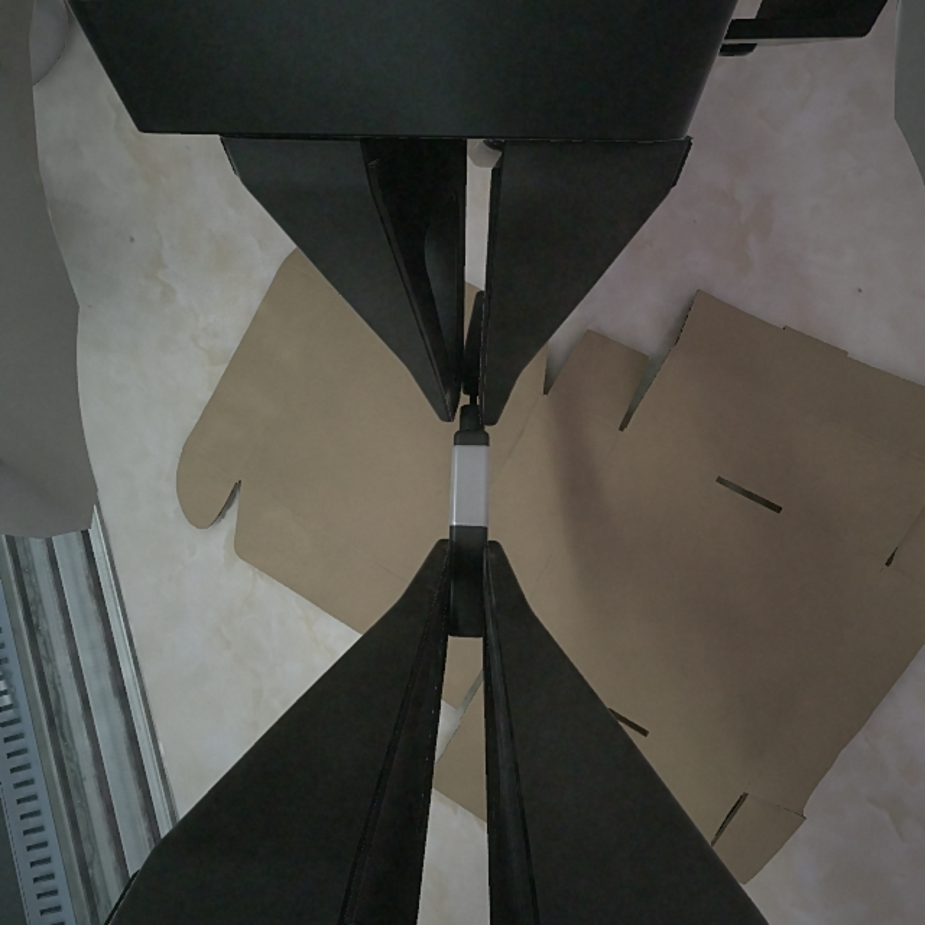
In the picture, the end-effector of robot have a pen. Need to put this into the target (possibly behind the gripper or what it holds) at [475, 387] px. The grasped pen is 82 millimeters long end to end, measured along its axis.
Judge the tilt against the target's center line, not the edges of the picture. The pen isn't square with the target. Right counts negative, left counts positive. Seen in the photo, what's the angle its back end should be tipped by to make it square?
8°

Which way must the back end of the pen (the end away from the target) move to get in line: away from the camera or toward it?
Toward it

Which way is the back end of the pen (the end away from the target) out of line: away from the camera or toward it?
Away from the camera

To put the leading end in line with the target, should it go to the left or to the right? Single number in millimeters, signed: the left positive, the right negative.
-0.3

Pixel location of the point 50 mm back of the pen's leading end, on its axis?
(469, 527)

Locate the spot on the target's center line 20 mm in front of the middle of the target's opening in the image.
(466, 435)

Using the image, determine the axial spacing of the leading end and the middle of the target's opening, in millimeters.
2.0 mm

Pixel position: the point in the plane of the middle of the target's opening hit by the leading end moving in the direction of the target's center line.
(474, 387)
